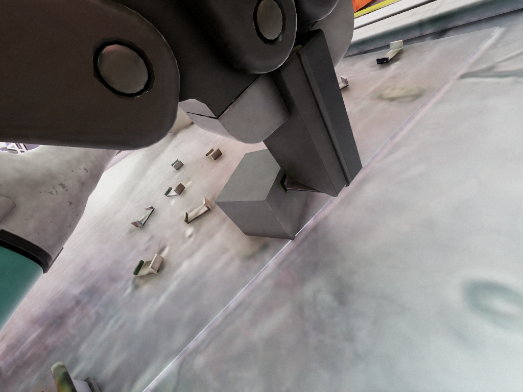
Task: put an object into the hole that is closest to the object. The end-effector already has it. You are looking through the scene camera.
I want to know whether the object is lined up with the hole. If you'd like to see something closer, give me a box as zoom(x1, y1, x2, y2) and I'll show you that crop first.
zoom(240, 120, 340, 220)
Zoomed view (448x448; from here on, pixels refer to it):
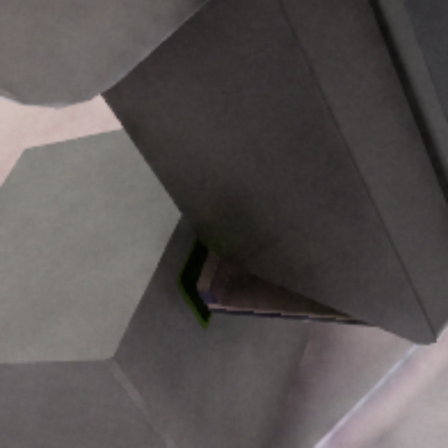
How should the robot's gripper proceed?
Tilt the object's tail end 8.1 deg toward the top of the picture and 5.1 deg toward the viewer, pivoting on its leading end. Twist it 8.9 deg clockwise, as seen from its tail end. Shift the object 4 mm away from the viewer. Then slide it straight in.
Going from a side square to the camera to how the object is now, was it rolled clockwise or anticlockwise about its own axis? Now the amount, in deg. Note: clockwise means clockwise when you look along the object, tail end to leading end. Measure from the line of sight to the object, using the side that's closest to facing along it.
Clockwise, 34.7 deg
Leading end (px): (217, 259)
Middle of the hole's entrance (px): (211, 259)
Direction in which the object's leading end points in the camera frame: [-0.85, -0.09, 0.52]
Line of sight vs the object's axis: 65.1 deg
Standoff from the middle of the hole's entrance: 3 mm
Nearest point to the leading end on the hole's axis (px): (239, 257)
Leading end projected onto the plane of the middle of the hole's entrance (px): (189, 262)
